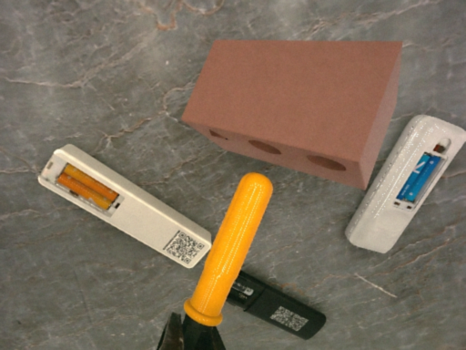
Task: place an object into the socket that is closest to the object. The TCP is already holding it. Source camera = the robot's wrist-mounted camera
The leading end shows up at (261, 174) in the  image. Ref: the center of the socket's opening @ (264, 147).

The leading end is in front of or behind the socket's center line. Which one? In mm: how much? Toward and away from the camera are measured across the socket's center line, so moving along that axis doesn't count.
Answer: Hard to tell from this view: probably between 5.0 mm in front and 6.0 mm behind. I'd look again from closer, or from another side.

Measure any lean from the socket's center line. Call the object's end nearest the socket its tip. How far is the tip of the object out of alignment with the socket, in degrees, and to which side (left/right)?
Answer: 2 degrees, right
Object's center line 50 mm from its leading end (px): (221, 269)
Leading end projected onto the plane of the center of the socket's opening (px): (271, 149)
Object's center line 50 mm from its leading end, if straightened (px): (223, 269)
